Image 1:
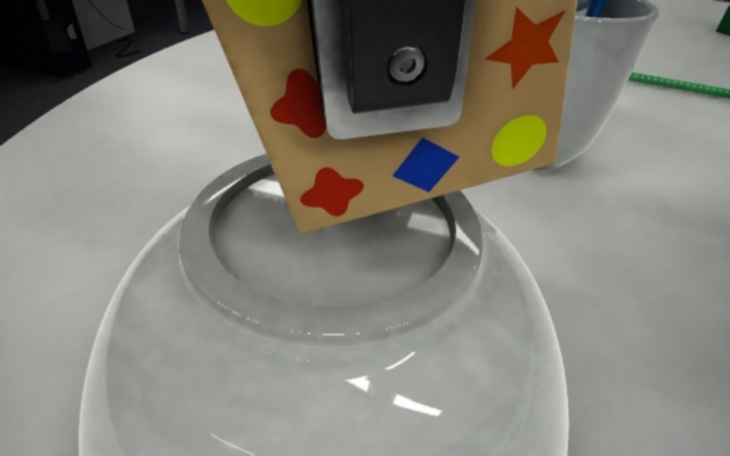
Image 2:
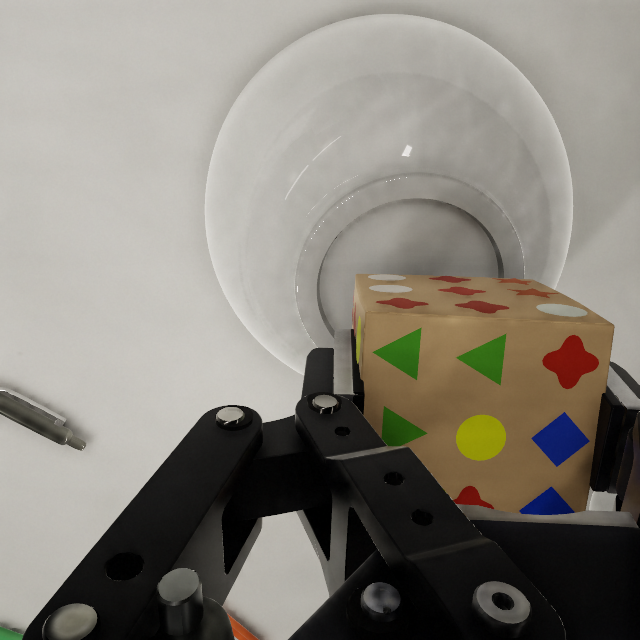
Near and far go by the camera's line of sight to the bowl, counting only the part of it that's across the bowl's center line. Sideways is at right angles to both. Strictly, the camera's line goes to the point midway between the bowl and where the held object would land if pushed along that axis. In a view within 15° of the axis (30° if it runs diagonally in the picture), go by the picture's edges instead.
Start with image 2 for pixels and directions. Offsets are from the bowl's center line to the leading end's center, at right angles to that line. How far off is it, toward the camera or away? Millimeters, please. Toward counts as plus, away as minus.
-17.7 mm

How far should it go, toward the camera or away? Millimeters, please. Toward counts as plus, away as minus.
+17.7 mm

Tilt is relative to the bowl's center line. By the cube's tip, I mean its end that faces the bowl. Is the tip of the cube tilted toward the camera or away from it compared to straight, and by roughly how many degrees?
Away from the camera, 14°

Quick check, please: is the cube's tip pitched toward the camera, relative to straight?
No

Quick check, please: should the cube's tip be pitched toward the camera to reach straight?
Yes
